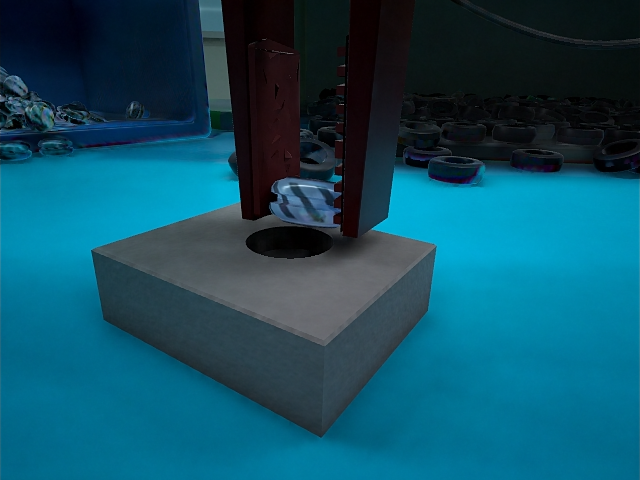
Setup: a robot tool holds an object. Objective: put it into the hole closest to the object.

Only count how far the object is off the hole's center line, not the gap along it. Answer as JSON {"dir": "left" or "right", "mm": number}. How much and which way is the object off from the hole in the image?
{"dir": "right", "mm": 5.2}

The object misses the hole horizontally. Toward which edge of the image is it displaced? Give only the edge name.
right

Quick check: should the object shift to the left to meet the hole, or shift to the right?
It should shift to the left.

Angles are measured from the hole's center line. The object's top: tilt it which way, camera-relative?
Toward the camera.

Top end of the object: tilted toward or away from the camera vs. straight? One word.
away

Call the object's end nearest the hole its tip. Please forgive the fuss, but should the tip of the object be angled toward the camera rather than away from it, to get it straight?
No

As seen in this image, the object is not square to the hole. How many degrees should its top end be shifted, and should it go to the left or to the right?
6.6 degrees, to the left

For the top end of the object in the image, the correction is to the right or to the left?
left

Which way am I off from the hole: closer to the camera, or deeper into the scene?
Deeper into the scene.

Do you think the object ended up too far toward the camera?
No

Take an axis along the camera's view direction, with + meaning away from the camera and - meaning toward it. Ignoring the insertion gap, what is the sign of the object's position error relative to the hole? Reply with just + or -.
+
